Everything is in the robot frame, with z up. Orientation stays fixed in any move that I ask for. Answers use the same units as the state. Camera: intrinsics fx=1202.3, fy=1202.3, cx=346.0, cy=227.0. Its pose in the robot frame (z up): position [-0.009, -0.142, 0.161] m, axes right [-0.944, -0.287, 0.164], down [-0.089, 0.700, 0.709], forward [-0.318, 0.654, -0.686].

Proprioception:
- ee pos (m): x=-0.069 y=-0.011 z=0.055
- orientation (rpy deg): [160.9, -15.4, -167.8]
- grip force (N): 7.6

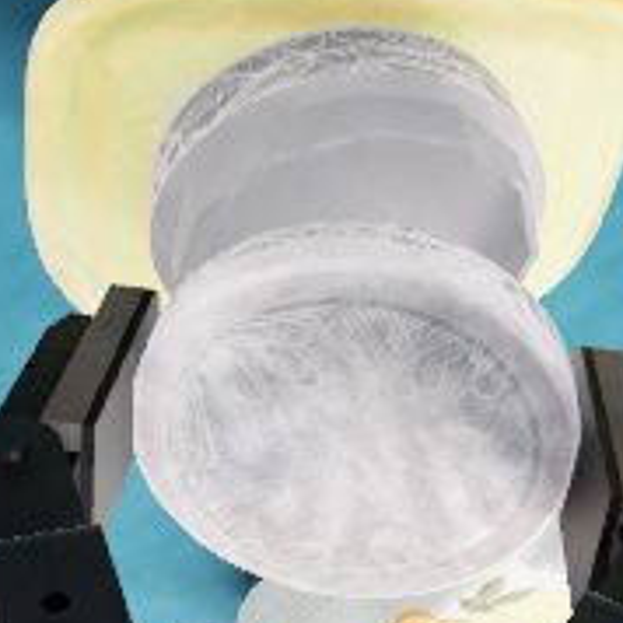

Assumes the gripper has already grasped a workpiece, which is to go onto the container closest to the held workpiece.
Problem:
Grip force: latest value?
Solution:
7.6 N

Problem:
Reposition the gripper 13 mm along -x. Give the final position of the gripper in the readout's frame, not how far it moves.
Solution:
x=-0.082 y=-0.011 z=0.055
